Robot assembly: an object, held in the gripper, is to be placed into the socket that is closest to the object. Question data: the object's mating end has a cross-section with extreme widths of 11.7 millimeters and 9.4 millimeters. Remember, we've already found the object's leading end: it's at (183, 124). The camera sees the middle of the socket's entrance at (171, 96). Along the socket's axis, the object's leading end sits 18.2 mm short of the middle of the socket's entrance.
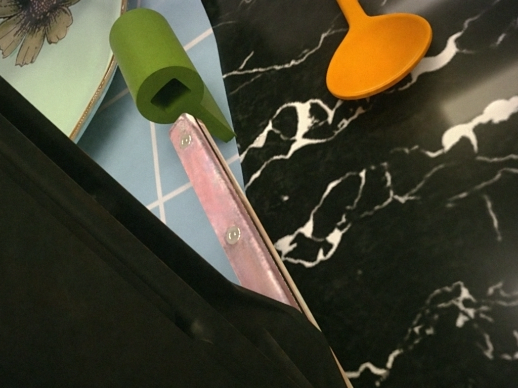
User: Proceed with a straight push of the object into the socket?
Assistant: Not yet. Turn the object 9 degrees clockwise, as seen from its tail end. Then push it straight in.

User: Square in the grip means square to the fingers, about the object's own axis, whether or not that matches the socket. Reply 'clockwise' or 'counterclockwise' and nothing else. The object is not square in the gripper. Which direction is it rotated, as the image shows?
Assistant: counterclockwise
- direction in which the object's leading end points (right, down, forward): [-0.40, -0.68, 0.61]
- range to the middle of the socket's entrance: 21.4 cm
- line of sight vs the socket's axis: 39 degrees
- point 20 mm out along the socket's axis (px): (186, 127)
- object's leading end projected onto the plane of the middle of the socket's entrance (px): (169, 96)
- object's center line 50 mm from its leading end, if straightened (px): (232, 220)
